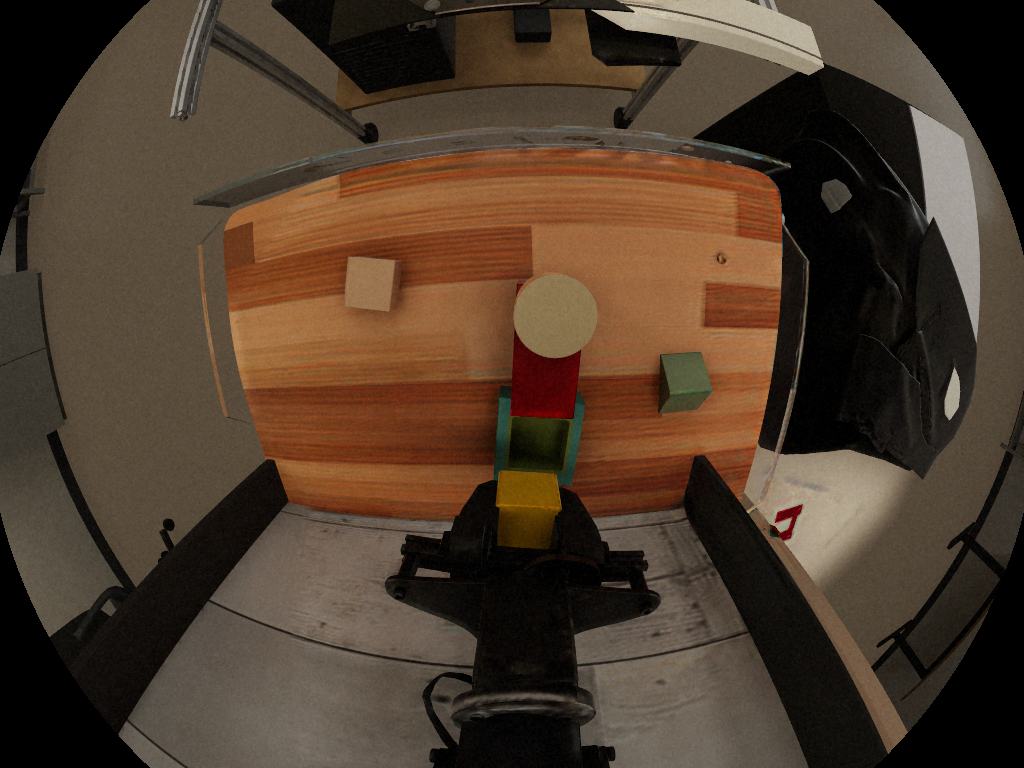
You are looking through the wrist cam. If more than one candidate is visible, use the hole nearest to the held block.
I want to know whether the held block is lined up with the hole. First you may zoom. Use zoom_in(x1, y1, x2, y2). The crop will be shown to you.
zoom_in(440, 360, 630, 550)
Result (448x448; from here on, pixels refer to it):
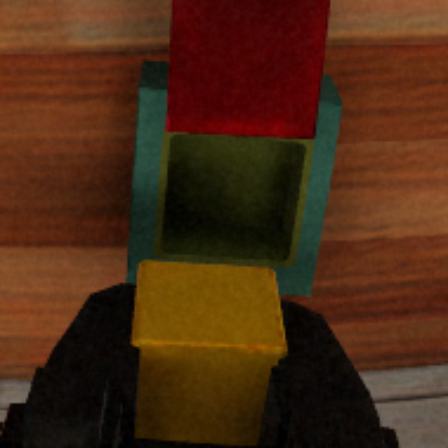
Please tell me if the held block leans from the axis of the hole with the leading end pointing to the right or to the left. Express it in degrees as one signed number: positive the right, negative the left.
0
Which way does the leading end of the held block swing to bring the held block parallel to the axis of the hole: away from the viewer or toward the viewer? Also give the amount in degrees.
away, 1 degree
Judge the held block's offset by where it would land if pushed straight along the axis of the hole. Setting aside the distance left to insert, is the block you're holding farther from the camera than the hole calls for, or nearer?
Farther
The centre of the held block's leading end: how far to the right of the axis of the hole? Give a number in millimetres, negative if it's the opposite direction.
-8.3
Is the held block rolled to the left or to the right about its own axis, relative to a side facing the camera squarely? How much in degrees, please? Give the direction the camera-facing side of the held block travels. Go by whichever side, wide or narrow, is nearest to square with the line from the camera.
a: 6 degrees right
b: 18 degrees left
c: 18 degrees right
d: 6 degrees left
a
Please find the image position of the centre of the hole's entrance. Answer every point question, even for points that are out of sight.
(231, 200)
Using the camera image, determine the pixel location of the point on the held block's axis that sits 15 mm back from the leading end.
(202, 360)
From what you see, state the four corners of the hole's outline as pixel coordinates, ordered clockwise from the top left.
(170, 133), (306, 143), (288, 261), (160, 252)
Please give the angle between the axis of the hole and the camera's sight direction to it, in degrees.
28 degrees
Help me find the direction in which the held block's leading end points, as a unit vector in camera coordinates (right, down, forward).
[0.02, -0.32, 0.95]
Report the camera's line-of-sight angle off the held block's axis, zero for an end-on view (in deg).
36 degrees
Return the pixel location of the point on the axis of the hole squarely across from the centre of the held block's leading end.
(238, 275)
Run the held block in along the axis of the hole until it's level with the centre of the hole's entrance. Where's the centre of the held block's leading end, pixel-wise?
(200, 238)
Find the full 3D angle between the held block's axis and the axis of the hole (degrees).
1 degree
